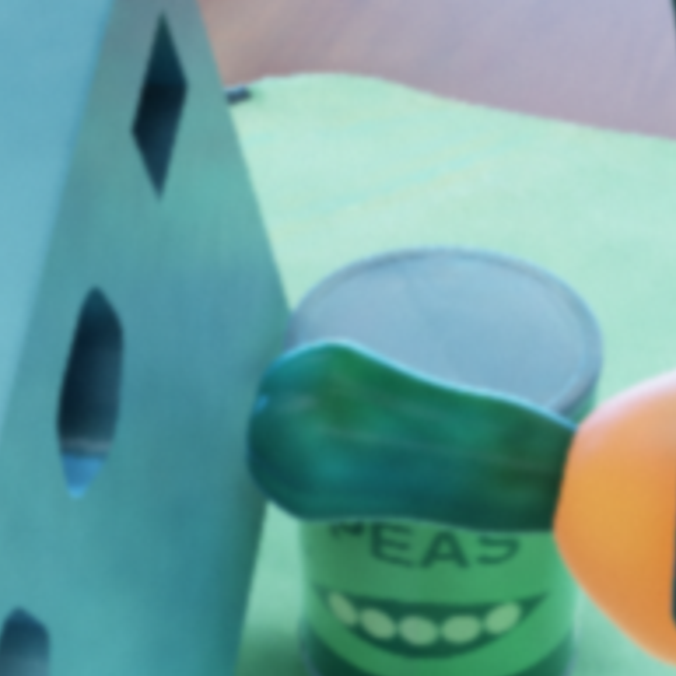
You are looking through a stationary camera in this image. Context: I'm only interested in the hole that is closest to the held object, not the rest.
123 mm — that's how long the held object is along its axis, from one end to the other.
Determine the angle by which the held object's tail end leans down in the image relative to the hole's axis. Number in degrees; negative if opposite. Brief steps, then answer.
Leading end at (255,417)
30 mm back along its center line: (565,477)
If it were straight, that would be at (568,455)
The difference has a component of 22.0 px down in the image
At about 10.73 px/mm, that's 22.0 / 10.73 = 2.1 mm
Its tail end leans asin(2.1 / 30) = 4° that way, so its leading end points up in the image
Answer: +4

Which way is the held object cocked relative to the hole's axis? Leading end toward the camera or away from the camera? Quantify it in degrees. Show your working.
If it were straight, the held object would be seen about 78° from end-on
It's seen about 80° from end-on
Its tail end leans 80 - 78 = 2° away from the camera, so its leading end points toward the camera
Answer: 2° toward

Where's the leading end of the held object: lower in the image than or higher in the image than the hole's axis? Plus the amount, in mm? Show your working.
Leading end at (255,417), hole at (92,390)
Gap along the axis ≈ 16.9 mm
Pushed straight in, it lands at (90,397)
Its miss has a component of 6.9 px down in the image
Scale that way ≈ 10.07 px/mm
Offset = 6.9 / 10.07 = 0.7 mm
Answer: 0.7 mm lower
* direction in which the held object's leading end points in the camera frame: [-0.96, -0.18, 0.22]
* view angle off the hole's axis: 73°
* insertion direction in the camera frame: [-0.96, -0.11, 0.25]
